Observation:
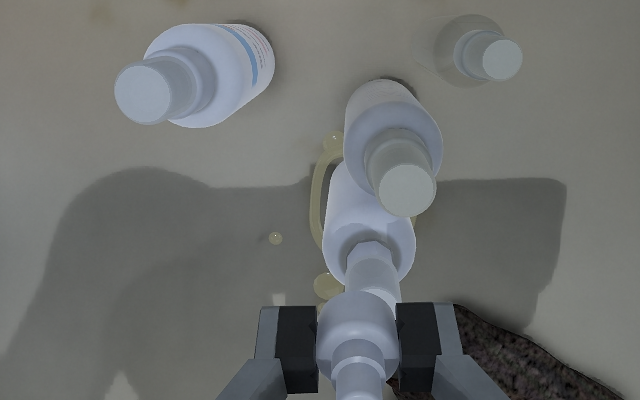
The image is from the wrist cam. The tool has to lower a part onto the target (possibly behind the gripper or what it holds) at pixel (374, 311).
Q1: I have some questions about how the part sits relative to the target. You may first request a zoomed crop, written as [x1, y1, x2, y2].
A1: [260, 220, 440, 400]
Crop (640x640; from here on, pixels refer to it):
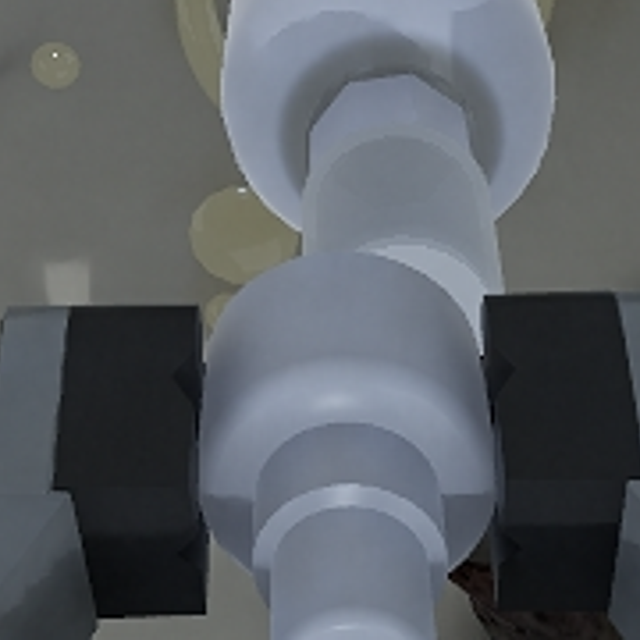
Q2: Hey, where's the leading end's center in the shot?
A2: (342, 371)
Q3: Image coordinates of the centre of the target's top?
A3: (405, 324)
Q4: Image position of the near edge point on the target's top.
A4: (401, 238)
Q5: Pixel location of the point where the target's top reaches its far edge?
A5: (409, 409)
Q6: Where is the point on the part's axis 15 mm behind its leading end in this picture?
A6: (347, 491)
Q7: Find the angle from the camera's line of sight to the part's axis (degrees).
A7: 34
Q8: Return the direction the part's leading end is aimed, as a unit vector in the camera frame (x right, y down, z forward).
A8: [0.04, -0.36, 0.93]
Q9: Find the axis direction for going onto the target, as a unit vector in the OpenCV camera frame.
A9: [0.06, -0.31, 0.95]
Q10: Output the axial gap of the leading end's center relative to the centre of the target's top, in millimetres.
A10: 12.2
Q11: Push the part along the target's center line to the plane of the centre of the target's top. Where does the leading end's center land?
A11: (341, 295)
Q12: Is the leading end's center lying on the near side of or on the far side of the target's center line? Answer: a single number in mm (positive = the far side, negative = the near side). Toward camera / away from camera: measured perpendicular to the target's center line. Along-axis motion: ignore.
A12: -3.0
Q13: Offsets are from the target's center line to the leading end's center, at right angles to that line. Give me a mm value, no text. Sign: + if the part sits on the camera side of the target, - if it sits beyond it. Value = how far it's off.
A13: 3.0
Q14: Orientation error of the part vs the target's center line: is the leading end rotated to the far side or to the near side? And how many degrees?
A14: 3° to the near side
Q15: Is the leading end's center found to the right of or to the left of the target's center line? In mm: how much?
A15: 5.3 mm left
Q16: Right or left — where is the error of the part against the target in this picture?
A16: Left
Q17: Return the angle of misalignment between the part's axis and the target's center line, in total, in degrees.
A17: 3
